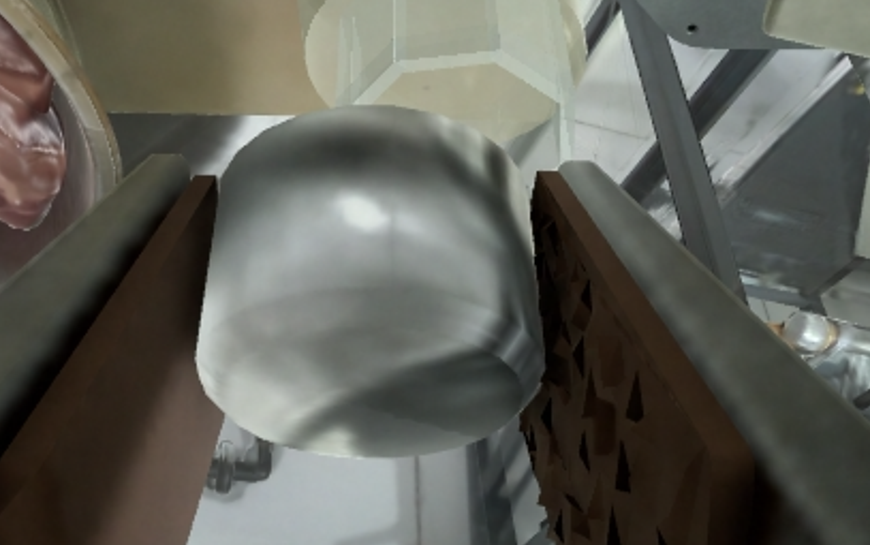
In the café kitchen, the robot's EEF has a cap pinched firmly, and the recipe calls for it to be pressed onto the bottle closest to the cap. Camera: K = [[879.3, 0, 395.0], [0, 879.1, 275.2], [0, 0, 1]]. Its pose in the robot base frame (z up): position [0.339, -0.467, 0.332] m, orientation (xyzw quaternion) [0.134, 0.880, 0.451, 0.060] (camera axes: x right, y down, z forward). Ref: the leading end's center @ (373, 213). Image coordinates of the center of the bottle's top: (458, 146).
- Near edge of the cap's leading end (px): (361, 104)
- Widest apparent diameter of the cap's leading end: 312 px
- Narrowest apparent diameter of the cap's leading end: 190 px
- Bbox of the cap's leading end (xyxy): [217, 105, 529, 294]
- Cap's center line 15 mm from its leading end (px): (371, 349)
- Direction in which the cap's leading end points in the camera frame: [0.00, -0.84, 0.55]
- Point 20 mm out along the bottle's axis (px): (471, 315)
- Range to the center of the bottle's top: 8.8 cm
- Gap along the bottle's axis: 6 mm
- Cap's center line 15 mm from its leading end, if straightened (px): (374, 345)
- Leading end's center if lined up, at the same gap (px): (462, 195)
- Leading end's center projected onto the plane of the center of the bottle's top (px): (373, 165)

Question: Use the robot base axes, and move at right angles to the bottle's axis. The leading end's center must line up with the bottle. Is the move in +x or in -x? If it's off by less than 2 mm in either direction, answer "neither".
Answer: -x

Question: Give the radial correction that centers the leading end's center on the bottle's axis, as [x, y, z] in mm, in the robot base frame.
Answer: [-8.8, 0.0, 0.0]

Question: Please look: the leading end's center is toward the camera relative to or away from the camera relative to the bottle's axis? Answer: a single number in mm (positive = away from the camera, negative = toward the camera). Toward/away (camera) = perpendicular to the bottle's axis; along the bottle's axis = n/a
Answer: +2

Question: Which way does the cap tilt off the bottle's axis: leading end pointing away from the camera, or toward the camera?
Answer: Toward

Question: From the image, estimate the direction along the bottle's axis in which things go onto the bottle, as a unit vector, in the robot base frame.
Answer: [0.00, 0.00, -1.00]
